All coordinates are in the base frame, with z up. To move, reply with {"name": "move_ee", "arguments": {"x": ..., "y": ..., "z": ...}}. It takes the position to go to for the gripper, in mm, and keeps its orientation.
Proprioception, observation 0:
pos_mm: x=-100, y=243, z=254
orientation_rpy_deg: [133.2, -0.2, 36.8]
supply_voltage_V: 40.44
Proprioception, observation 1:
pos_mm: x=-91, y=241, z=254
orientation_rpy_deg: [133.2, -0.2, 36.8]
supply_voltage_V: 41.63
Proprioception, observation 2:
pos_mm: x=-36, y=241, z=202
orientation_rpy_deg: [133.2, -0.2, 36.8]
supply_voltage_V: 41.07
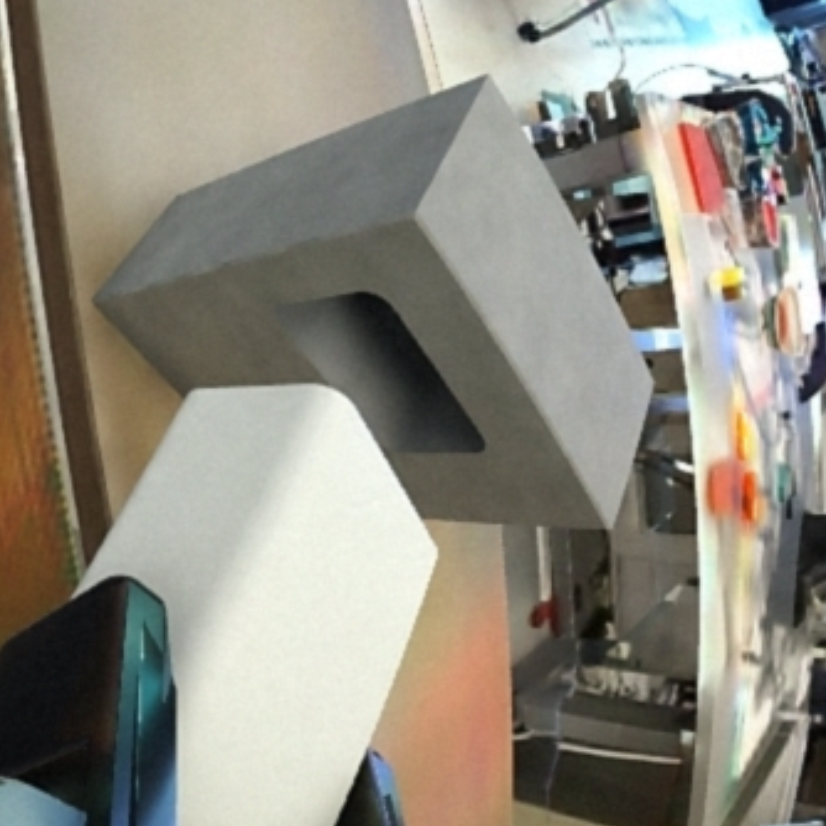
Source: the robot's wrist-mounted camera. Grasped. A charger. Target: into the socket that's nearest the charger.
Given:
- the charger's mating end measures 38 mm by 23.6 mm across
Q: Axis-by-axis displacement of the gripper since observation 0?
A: x=64, y=-2, z=-52

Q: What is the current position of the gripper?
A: x=-36, y=241, z=202
